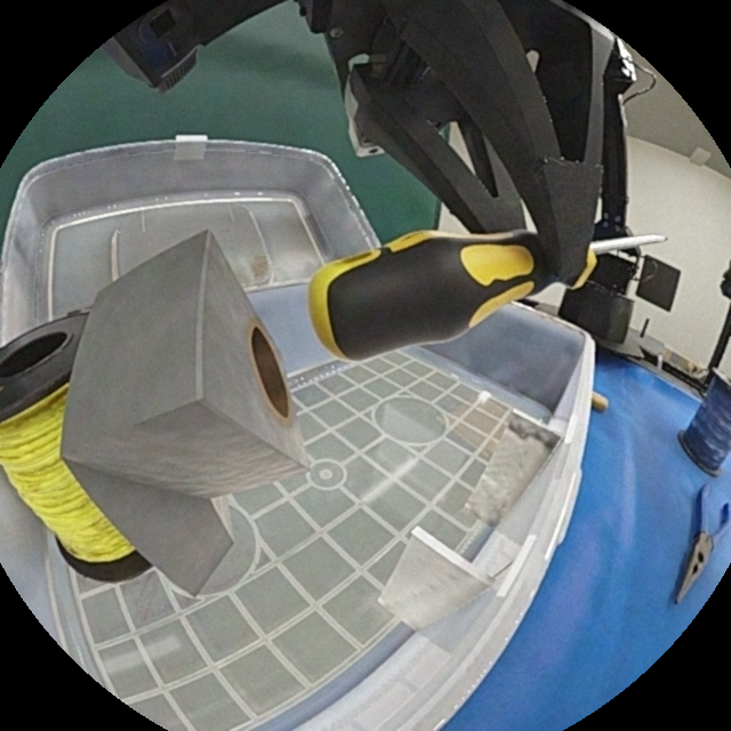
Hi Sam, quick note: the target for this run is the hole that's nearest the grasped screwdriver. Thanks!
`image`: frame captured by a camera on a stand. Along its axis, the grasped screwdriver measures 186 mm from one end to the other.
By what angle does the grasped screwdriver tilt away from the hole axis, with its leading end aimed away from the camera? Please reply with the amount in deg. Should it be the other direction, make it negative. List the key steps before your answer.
If it were straight, the grasped screwdriver would be seen about 88° from end-on
It's seen about 87° from end-on
Its back end leans 88 - 87 = 1° toward the camera, so its leading end points away from the camera
Final answer: 1
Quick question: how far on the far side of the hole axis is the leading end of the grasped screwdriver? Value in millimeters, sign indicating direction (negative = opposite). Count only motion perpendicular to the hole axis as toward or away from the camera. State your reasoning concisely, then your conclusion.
Leading end at (311, 322), hole at (271, 372)
Gap along the axis ≈ 15.6 mm
Pushed straight in, it lands at (250, 344)
Its miss has a component of 10.6 px toward the camera
Scale that way ≈ 0.93 px/mm
Offset = 10.6 / 0.93 = 11.4 mm
Final answer: -11.4
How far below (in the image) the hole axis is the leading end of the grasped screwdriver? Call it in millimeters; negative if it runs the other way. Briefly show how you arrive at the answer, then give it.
Leading end at (311, 322), hole at (271, 372)
Gap along the axis ≈ 15.6 mm
Pushed straight in, it lands at (250, 344)
Its miss has a component of 32.5 px up in the image
Scale that way ≈ 3.87 px/mm
Offset = 32.5 / 3.87 = 8.4 mm
Final answer: -8.4
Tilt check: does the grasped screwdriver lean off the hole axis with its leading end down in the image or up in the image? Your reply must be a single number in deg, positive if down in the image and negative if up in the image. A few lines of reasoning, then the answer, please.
Leading end at (311, 322)
50 mm back along its center line: (492, 270)
If it were straight, that would be at (491, 269)
The difference has a component of 1.4 px down in the image
At about 3.64 px/mm, that's 1.4 / 3.64 = 0.4 mm
Its back end leans asin(0.4 / 50) = 0° that way
Final answer: 0
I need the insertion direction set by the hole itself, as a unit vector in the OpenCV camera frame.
[-0.94, 0.33, -0.09]
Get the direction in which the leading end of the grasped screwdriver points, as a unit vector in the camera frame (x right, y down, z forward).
[-0.94, 0.32, -0.09]
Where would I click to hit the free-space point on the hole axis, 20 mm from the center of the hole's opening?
(338, 348)
